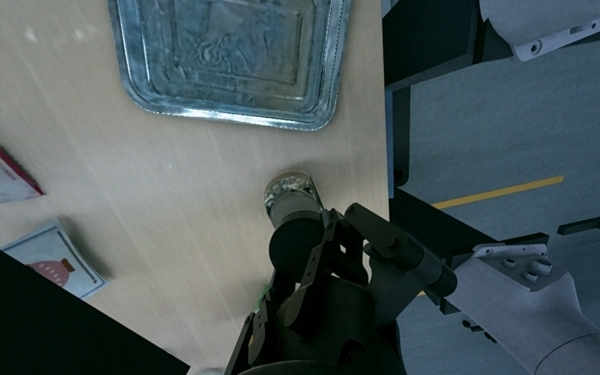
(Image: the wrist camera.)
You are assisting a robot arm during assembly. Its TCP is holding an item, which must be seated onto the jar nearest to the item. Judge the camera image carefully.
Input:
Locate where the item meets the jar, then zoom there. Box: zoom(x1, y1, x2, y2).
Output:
zoom(240, 200, 340, 300)
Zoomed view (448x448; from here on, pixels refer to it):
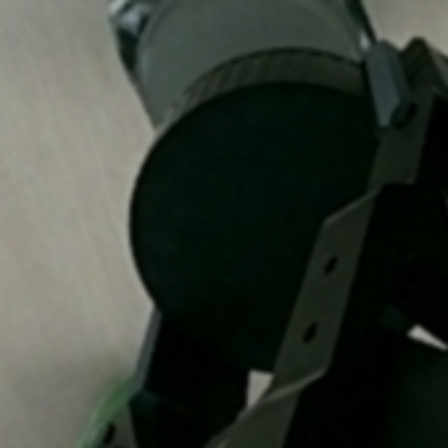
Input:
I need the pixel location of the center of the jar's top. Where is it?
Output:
x=253, y=95
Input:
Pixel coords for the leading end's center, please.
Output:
x=293, y=185
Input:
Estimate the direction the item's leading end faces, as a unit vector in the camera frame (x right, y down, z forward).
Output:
[0.07, -0.19, 0.98]
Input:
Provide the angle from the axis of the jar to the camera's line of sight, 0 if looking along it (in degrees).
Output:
30°
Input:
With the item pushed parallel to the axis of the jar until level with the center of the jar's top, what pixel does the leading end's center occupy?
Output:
x=277, y=101
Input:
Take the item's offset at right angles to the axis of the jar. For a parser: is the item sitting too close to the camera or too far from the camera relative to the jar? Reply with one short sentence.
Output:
It is too far from the camera.
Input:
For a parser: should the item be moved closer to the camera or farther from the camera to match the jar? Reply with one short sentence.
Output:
It should be moved closer to the camera.
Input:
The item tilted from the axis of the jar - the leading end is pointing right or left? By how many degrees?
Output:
Right, 8°
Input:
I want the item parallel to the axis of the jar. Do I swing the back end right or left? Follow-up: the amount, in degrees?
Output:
Right, 8°
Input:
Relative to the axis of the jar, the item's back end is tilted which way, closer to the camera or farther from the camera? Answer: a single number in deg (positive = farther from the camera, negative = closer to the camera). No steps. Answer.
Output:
-9
